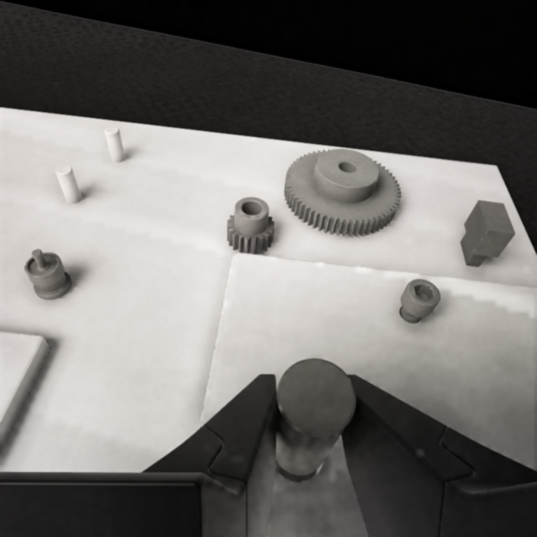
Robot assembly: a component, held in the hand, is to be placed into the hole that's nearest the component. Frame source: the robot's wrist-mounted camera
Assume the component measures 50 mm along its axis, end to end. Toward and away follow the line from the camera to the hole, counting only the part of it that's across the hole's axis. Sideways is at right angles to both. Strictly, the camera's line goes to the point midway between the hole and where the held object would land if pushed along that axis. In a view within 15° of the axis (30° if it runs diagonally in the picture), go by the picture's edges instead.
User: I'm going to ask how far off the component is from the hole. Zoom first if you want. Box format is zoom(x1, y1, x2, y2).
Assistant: zoom(230, 320, 420, 510)
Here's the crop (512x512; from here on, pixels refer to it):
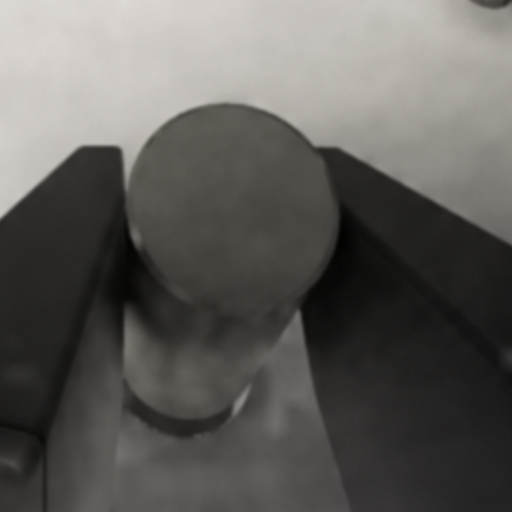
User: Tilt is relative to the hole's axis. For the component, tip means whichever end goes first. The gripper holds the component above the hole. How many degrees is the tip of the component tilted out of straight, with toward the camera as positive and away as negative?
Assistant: -7.1°
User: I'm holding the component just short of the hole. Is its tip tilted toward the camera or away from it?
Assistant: Away from the camera.
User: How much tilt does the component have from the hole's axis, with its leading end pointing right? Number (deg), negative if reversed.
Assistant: 0.8
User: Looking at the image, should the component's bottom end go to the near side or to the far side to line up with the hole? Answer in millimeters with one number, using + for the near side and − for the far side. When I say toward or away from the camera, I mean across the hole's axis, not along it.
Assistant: -0.1
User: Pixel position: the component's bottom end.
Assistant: [186, 340]
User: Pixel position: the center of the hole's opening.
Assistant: [181, 356]
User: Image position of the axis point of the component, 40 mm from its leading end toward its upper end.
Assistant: [220, 237]
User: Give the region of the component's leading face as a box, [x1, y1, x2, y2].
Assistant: [115, 266, 258, 419]
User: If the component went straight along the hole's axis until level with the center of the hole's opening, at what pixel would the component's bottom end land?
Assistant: [179, 356]
